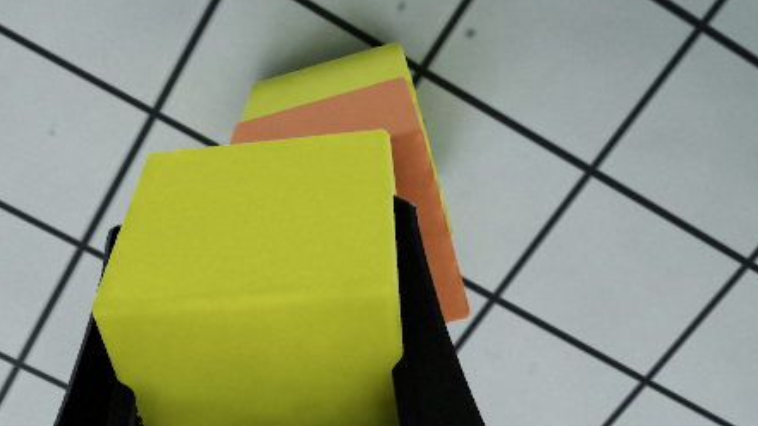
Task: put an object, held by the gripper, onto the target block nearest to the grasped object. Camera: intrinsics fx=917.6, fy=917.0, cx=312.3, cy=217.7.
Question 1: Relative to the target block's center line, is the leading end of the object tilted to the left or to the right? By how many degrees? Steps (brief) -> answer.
Leading end at (285, 237)
30 mm back along its center line: (267, 381)
If it were straight, that would be at (274, 339)
The difference has a component of 6.3 px to the left
At about 8.1 px/mm, that's 6.3 / 8.1 = 0.8 mm
Its rear end leans asin(0.8 / 30) = 2° that way, so its leading end points to the right
Answer: 2 degrees right
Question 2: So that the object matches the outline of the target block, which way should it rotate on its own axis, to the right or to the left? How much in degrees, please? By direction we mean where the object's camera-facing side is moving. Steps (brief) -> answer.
Across its leading end, its midline runs from (174, 246) to (400, 227)
Matched to the target block, that would run from (179, 260) to (397, 213)
So it's rolled about 9° to the right
Answer: 9 degrees left
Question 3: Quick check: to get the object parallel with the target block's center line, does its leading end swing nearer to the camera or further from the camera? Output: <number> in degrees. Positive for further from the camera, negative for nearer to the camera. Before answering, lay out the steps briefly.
If it were straight, the object would be seen about 25° from end-on
It's seen about 37° from end-on
Its rear end leans 37 - 25 = 12° further from the camera, so its leading end points nearer to the camera
Answer: +12
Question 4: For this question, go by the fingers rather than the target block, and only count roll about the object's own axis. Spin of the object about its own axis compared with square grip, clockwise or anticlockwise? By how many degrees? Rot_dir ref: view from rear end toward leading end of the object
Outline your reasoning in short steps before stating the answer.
Across its leading end, its midline runs from (174, 246) to (400, 227)
Square in the fingers, that would run from (174, 247) to (400, 226)
So it's rolled about 1° clockwise
Answer: 1 degree clockwise
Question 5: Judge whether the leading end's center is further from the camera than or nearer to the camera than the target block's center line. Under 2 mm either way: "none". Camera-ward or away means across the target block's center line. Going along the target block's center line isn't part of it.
nearer
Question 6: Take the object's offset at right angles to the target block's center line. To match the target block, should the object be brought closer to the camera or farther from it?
Farther
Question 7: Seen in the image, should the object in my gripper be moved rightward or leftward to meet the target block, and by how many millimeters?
Rightward, 9.6 mm
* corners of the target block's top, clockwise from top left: (212, 186), (422, 128), (473, 320), (278, 368)
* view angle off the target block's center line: 26 degrees
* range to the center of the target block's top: 14.8 cm
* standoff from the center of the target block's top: 6.6 mm
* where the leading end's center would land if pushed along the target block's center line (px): (287, 219)
